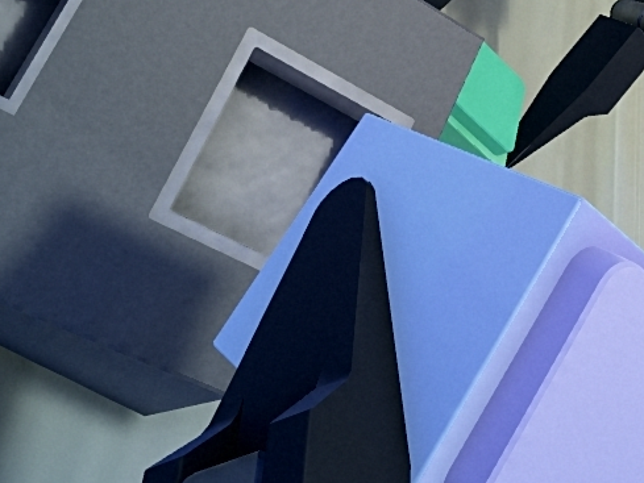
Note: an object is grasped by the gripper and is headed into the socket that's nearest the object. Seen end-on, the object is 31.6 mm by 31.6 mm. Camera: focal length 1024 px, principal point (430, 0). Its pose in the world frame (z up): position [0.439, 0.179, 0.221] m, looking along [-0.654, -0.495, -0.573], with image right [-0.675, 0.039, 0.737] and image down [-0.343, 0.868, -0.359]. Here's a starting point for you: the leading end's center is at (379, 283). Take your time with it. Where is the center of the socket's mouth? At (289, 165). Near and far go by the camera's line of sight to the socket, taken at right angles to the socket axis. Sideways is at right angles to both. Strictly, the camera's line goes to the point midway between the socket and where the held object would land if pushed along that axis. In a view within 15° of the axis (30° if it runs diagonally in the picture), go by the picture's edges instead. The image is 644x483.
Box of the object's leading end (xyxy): [210, 110, 518, 445]
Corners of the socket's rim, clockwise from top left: (255, 45), (398, 126), (324, 283), (168, 209)
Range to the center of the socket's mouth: 19.6 cm
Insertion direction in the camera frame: [-0.44, 0.08, 0.89]
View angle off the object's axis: 38°
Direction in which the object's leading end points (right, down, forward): [-0.56, -0.11, 0.82]
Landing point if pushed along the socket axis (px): (236, 222)
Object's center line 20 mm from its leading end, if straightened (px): (453, 314)
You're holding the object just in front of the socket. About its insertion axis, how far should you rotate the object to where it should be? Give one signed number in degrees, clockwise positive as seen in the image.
-6°
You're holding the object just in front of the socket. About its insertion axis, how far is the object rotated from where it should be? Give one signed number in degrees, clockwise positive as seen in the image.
+6°
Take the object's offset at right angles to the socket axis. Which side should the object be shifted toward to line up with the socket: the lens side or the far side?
the far side
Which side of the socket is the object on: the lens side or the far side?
the lens side
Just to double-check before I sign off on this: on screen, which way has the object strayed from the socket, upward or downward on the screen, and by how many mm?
Downward, 13 mm
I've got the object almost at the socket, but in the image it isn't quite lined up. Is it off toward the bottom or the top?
bottom
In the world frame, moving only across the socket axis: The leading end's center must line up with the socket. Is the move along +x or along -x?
-x
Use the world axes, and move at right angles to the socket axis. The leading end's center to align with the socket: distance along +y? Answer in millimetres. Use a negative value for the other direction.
-11
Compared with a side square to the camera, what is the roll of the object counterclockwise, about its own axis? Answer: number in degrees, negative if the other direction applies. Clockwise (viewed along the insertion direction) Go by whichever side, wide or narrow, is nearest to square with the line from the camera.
-1
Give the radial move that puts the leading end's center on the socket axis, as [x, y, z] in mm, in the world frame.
[-6.3, -10.5, 7.0]
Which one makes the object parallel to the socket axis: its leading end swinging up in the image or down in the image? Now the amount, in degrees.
7° down
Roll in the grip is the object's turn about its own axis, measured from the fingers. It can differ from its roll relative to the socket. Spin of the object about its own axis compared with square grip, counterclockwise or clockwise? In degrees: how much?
0°
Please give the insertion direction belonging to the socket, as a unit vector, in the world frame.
[-0.31, -0.39, -0.87]
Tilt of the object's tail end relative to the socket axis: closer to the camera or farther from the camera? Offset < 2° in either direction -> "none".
Farther
